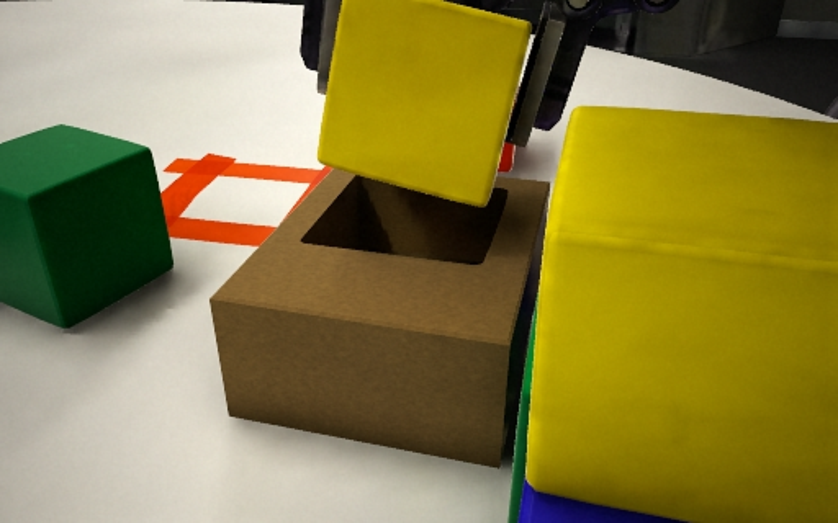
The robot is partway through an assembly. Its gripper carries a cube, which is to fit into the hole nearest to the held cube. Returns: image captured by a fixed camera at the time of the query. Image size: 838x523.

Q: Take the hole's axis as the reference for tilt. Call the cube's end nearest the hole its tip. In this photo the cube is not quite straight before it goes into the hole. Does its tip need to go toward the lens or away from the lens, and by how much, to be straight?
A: Away from the lens, 9°
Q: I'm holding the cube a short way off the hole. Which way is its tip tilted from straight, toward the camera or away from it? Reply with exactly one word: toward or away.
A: toward
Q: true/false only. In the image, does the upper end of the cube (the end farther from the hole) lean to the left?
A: false
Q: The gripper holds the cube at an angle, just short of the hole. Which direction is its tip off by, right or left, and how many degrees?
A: Left, 13 degrees
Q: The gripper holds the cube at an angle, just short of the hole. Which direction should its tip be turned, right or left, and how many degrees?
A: Right, 13 degrees
